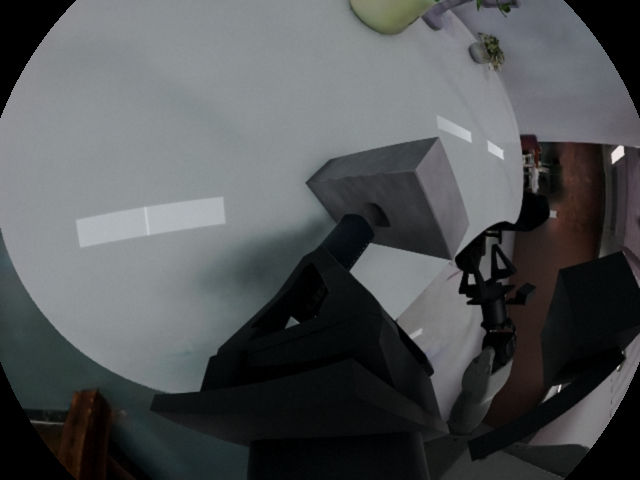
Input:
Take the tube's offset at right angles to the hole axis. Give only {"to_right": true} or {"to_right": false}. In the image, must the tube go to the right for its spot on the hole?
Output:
{"to_right": true}
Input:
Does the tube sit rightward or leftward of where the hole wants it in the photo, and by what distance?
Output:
Leftward, 3.5 mm
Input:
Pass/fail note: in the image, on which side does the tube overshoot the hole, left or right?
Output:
Left
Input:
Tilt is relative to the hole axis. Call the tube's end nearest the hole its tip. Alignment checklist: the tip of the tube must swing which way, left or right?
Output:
right
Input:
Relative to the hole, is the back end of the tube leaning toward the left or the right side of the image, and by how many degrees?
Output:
Toward the right side, 1.6 degrees
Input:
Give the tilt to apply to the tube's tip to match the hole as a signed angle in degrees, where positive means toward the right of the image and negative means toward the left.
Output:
+1.6°
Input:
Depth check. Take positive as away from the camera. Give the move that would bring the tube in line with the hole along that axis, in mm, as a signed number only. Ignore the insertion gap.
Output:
-4.3
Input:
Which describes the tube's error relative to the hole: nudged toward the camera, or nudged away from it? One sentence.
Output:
It's nudged away from the camera.
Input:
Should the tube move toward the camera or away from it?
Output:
toward
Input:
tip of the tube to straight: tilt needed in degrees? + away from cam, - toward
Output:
-4.2°
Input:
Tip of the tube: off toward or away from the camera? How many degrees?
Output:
Away, 4.2°
